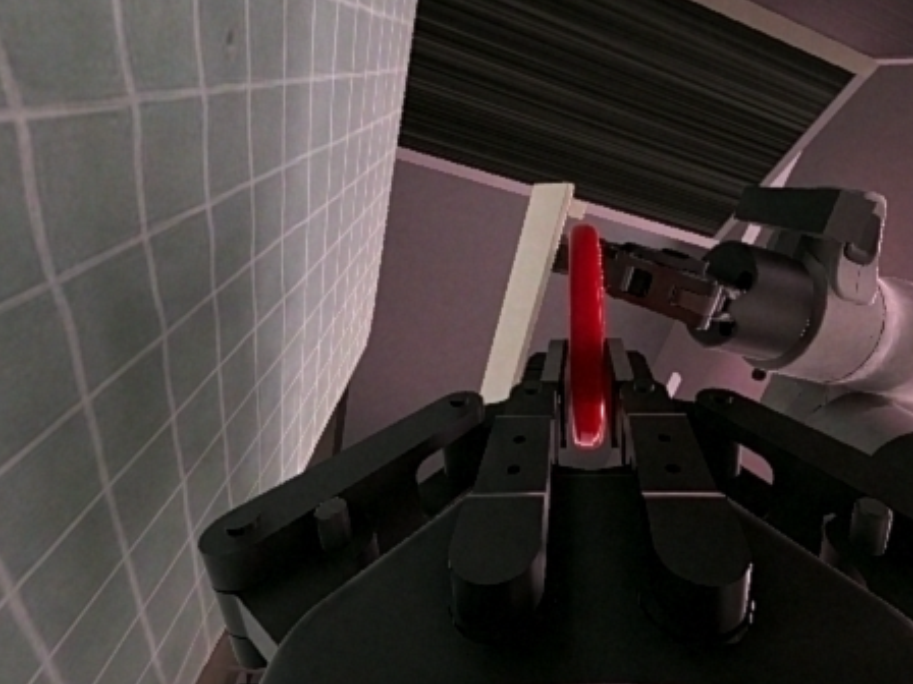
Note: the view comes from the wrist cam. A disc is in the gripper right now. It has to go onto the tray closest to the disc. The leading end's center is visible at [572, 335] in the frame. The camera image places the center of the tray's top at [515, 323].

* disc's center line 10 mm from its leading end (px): [594, 334]
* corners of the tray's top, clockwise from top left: [540, 179], [576, 185], [483, 511], [482, 398]
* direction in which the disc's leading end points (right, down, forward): [-1.00, 0.02, 0.05]
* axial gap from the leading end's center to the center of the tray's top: 21.5 mm
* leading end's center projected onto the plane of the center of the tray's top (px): [526, 325]
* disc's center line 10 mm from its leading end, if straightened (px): [592, 339]
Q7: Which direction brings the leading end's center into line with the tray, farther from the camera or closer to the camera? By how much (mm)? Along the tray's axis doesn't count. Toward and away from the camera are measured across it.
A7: Can't tell exactly from this view: somewhere between 12.0 mm farther and 41.0 mm farther. I'd look again from closer, or from another side.
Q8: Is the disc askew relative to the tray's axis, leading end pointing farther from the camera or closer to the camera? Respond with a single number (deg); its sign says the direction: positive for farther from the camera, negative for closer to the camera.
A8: 18
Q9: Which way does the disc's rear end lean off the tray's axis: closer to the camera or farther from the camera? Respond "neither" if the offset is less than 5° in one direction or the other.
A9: closer
